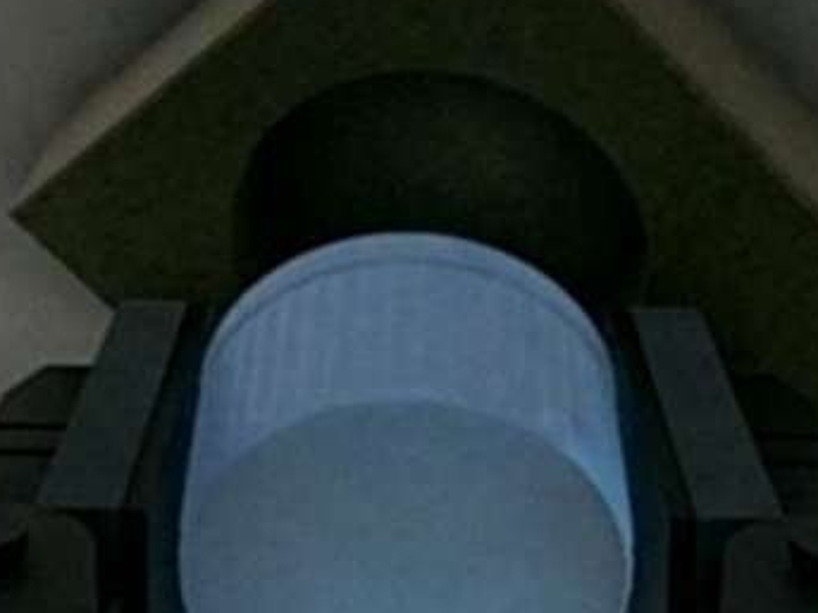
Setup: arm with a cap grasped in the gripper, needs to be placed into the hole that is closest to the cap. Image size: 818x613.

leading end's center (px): (407, 407)
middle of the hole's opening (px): (435, 254)
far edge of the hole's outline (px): (396, 417)
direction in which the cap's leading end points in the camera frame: [0.01, -0.41, 0.91]
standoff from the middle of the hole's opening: 12.1 mm
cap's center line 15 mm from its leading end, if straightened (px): (372, 549)
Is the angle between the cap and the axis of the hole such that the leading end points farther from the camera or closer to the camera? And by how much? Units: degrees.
farther, 2°
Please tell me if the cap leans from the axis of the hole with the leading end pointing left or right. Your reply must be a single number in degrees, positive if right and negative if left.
-8
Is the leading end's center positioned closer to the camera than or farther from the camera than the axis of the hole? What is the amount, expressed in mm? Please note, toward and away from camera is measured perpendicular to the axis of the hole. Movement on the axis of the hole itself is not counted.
farther, 5.2 mm
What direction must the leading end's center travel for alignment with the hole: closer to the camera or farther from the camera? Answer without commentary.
closer
